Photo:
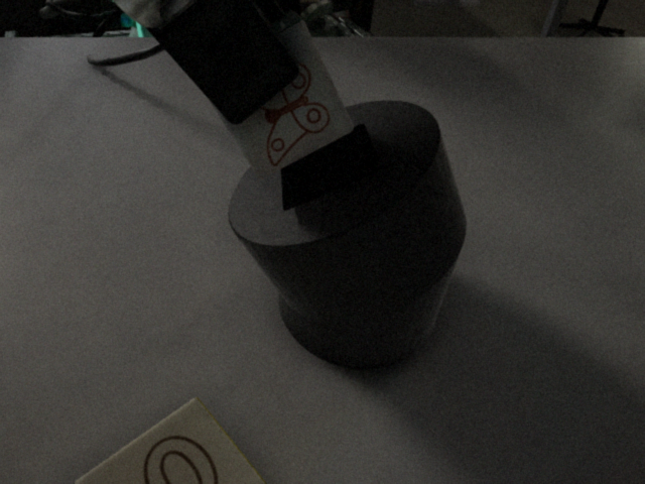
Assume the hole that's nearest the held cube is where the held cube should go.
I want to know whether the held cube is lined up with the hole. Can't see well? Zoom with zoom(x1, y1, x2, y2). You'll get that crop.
zoom(190, 50, 410, 270)
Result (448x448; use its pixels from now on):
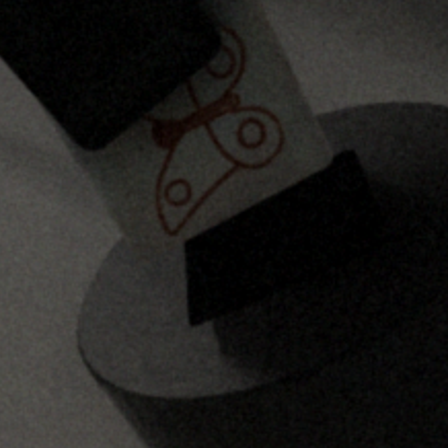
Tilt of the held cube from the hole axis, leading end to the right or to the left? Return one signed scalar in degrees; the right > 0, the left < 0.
1
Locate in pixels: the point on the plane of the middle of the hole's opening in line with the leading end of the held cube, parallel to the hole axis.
(258, 240)
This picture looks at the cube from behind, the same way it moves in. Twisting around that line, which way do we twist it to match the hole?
Clockwise.
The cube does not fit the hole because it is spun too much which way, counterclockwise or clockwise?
counterclockwise
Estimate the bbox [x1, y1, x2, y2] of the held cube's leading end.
[136, 104, 337, 268]
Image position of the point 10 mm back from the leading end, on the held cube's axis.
(193, 120)
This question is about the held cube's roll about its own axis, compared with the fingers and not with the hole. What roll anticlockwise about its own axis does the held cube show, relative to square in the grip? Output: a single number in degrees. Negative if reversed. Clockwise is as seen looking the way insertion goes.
6
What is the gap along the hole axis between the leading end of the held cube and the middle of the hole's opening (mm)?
11.4
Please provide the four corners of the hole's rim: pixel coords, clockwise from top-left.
(183, 223), (353, 145), (392, 243), (188, 330)
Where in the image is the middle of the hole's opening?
(276, 232)
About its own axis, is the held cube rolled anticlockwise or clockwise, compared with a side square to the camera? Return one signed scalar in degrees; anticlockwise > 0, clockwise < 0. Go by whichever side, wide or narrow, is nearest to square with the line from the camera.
-4
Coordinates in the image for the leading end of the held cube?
(226, 180)
